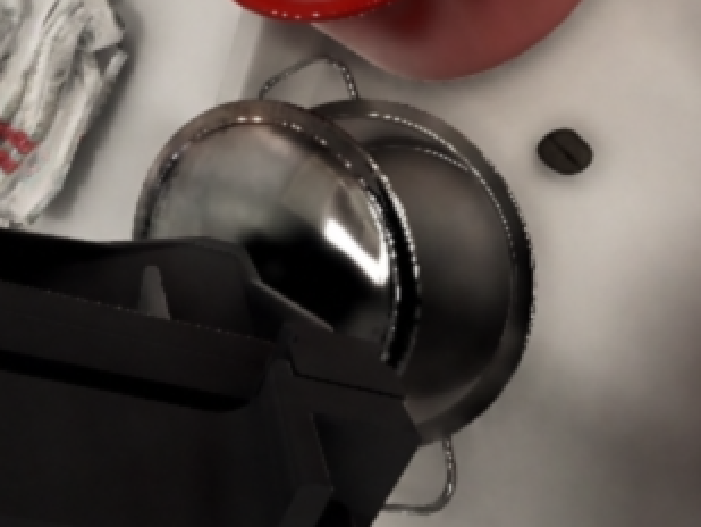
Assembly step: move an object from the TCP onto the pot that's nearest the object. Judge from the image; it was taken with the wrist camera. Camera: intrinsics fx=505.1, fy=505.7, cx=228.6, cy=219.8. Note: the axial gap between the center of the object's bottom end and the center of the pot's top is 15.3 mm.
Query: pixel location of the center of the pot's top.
[336, 272]

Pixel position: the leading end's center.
[250, 272]

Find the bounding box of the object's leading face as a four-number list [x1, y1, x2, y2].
[146, 121, 398, 420]

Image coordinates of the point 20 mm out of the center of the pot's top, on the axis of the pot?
[300, 277]

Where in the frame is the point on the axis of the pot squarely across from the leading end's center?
[309, 276]

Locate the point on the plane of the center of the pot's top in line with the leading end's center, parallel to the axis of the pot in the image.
[279, 269]

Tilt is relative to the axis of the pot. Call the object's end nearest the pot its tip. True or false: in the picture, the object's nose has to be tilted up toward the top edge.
False

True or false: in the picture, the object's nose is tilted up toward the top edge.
True

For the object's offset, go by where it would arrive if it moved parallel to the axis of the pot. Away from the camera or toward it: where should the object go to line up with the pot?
Toward it

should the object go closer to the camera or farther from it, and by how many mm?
closer to the camera, 19 mm

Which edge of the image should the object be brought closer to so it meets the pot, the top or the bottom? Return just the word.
bottom

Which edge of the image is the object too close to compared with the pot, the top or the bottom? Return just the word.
top

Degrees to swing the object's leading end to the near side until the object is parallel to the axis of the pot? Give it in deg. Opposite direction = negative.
0

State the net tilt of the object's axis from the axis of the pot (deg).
7°
